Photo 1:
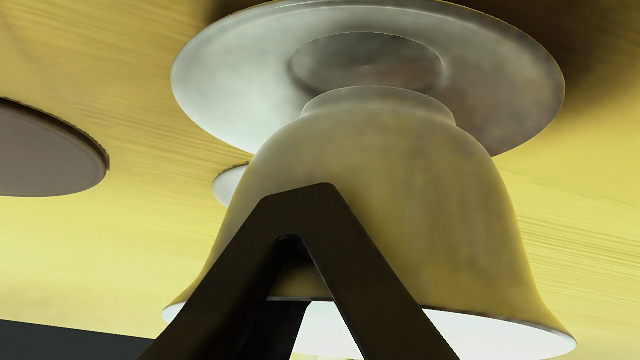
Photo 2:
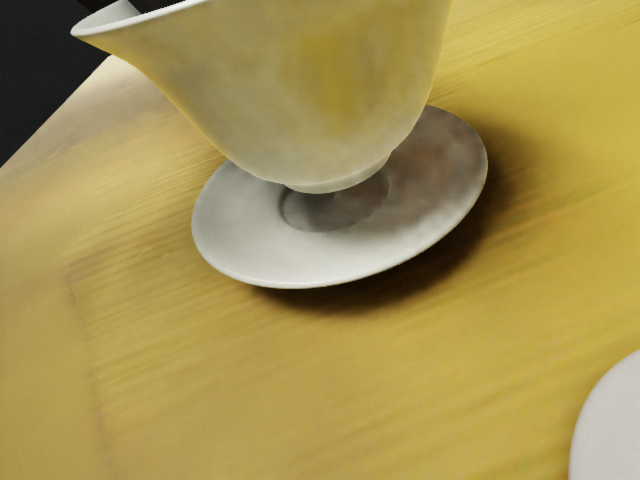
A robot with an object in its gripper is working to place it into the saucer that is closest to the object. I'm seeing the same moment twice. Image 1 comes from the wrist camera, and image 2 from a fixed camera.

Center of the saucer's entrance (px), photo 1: (364, 106)
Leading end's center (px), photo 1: (377, 118)
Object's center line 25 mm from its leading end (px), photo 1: (371, 218)
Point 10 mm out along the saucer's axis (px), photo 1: (362, 145)
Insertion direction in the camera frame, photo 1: [0.06, -0.94, 0.34]
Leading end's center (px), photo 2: (333, 156)
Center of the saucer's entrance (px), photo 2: (327, 168)
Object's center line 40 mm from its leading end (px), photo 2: (292, 11)
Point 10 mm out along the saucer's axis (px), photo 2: (318, 140)
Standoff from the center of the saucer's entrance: 3 mm
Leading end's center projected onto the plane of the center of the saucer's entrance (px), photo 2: (335, 163)
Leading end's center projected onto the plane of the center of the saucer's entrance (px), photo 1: (377, 108)
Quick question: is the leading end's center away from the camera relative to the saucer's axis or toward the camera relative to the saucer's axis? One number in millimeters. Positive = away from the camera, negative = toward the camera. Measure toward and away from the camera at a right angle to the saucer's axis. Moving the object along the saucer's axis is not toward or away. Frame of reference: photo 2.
1
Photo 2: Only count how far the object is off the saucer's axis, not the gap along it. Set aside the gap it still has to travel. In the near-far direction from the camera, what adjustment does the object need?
Move it nearer the camera.
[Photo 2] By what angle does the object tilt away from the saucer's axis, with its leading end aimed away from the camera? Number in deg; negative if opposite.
1
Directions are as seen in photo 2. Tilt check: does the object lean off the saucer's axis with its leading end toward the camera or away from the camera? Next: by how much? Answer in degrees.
Away, 1°
